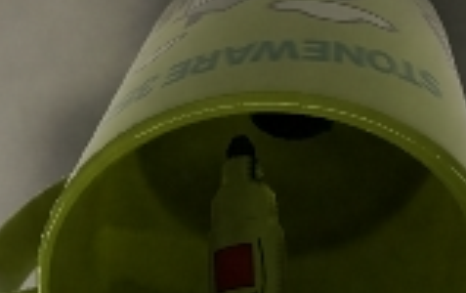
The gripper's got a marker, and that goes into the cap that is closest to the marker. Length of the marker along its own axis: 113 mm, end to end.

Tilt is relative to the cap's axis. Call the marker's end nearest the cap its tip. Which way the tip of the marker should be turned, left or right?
It should be turned to the right.
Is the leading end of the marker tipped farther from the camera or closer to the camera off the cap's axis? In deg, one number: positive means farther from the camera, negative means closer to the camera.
2
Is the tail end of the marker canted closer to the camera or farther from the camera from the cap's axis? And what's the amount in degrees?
closer, 2°
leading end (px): (239, 137)
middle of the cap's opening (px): (288, 118)
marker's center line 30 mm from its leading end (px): (246, 256)
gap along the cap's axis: 4.9 mm
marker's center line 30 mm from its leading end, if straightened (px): (209, 255)
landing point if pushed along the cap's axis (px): (244, 118)
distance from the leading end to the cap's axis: 10.3 mm
